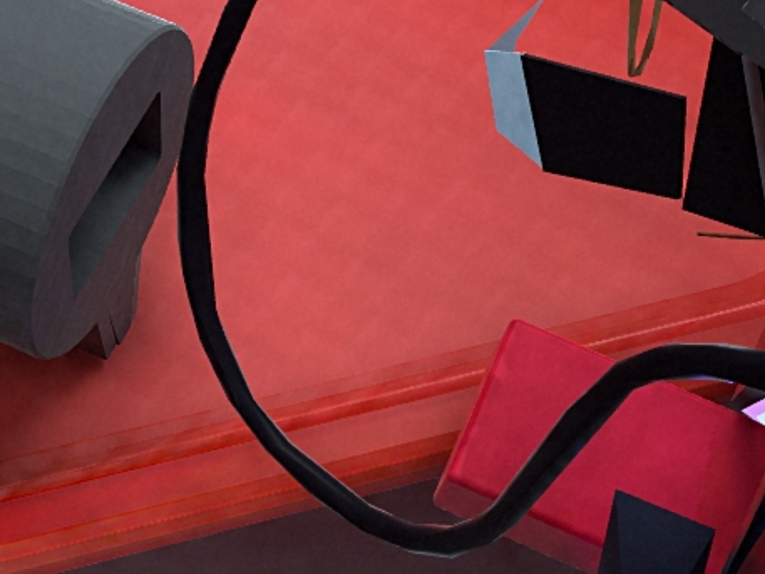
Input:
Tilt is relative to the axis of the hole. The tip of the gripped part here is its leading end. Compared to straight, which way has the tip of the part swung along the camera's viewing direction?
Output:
Toward the camera

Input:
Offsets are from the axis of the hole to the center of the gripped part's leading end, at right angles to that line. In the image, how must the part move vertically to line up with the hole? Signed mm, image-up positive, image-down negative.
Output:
+8 mm

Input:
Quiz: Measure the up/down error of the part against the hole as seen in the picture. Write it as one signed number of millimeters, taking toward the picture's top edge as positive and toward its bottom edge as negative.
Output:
-8 mm

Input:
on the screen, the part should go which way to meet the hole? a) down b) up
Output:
b

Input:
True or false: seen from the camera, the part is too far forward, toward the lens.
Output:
False

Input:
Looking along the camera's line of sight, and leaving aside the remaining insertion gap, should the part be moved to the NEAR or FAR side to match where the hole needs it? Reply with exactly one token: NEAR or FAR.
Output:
NEAR
